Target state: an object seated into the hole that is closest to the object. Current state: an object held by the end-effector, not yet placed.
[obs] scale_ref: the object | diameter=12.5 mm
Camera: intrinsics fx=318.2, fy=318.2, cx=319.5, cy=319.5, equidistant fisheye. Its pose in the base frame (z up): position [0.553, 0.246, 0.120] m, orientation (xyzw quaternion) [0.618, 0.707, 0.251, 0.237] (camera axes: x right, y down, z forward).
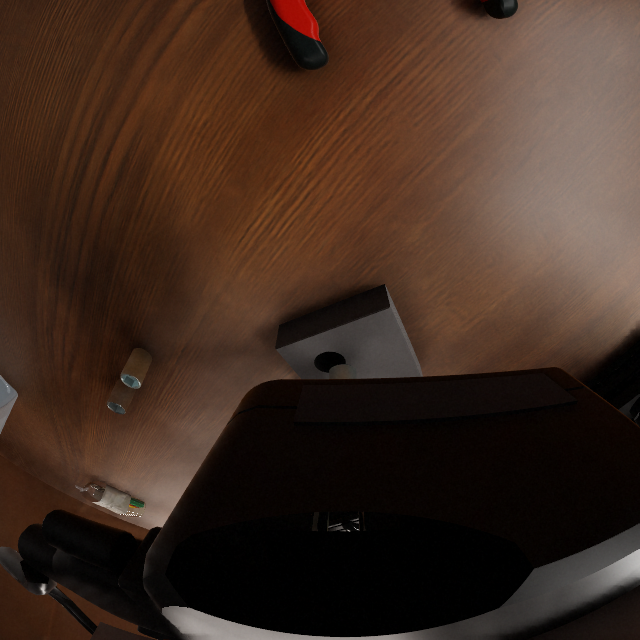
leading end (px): (342, 370)
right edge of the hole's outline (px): (345, 362)
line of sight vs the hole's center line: 48°
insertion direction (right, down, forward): [0.02, -0.65, 0.76]
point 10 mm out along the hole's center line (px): (329, 379)
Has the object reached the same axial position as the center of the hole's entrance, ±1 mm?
no
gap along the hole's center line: 5.0 mm
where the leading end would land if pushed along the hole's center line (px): (342, 362)
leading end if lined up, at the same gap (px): (329, 370)
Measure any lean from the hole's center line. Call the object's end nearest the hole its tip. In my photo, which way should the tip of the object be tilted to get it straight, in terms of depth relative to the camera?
Away from the camera
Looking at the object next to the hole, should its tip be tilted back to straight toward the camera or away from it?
Its tip should be tilted back away from the camera.
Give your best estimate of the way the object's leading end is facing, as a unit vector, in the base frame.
[-0.19, -0.03, -0.98]
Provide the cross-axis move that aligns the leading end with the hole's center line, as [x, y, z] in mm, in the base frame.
[1.1, -5.8, 0.0]
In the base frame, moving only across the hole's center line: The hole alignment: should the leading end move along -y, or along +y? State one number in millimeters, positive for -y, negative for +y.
5.8
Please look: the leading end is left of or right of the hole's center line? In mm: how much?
5.9 mm right
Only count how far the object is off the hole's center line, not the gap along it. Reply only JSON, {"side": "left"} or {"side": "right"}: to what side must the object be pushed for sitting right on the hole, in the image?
{"side": "left"}
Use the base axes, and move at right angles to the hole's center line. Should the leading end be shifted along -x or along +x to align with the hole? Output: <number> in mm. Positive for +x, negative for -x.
1.1
